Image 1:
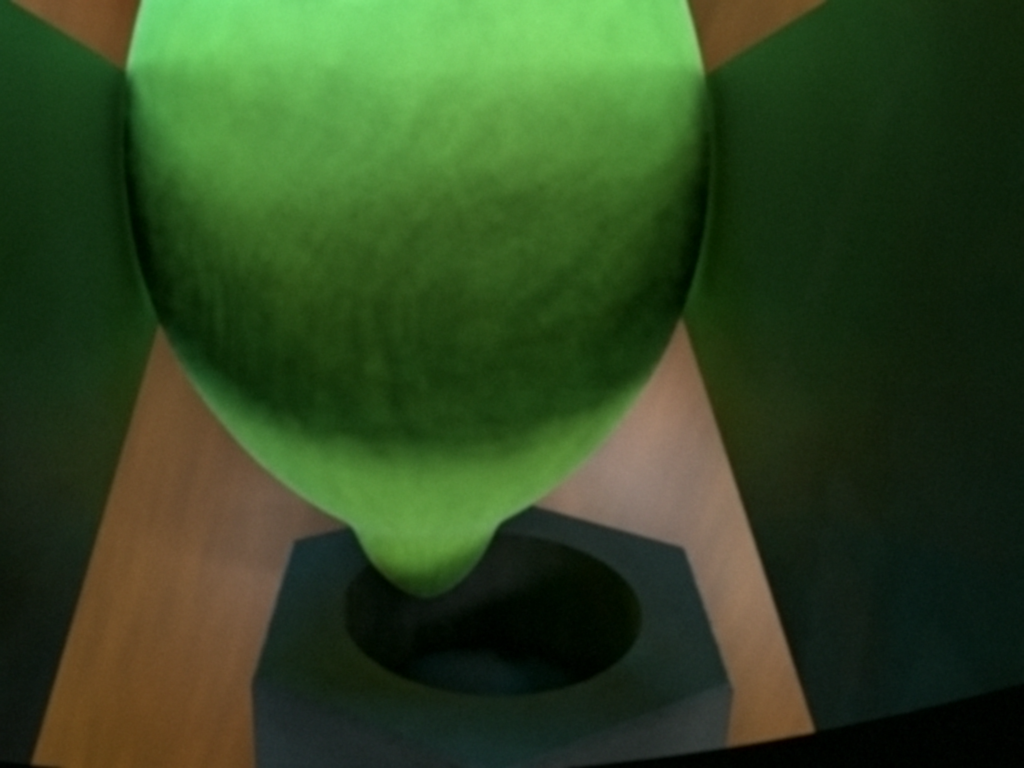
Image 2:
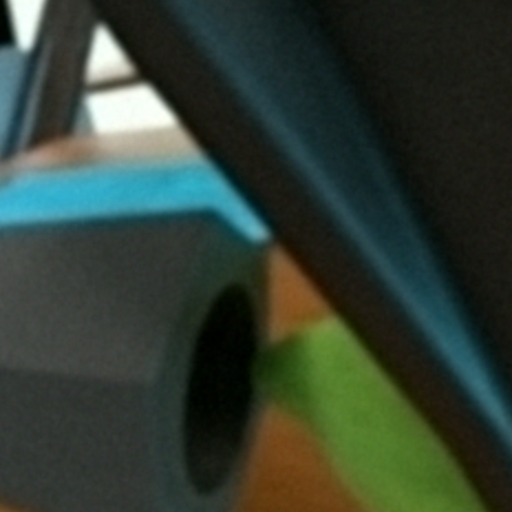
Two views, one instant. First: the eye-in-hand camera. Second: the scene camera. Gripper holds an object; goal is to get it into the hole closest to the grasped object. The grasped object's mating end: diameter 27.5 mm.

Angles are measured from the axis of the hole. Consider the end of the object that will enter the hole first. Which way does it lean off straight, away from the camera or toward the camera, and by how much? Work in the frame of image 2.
Toward the camera, 3°

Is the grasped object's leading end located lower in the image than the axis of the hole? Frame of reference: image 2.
No

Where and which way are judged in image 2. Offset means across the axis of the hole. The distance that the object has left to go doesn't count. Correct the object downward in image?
Yes

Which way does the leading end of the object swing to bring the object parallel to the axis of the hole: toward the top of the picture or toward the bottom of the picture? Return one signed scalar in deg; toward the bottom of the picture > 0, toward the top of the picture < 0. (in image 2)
+2

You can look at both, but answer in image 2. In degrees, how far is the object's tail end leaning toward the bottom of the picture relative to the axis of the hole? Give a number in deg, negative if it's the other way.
+2

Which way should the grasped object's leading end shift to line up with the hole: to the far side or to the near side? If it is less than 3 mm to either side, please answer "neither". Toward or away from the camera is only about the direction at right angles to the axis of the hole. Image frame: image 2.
Near side
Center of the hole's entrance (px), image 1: (492, 604)
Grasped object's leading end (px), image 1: (426, 593)
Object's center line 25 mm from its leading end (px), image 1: (422, 336)
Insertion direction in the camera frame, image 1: [-0.04, 0.93, 0.36]
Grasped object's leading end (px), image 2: (251, 367)
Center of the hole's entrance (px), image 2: (224, 391)
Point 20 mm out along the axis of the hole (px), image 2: (410, 413)
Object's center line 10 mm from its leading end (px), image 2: (335, 377)
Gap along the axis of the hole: 1.5 mm
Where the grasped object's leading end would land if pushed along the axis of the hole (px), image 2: (240, 366)
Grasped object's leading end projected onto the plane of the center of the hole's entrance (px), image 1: (426, 606)
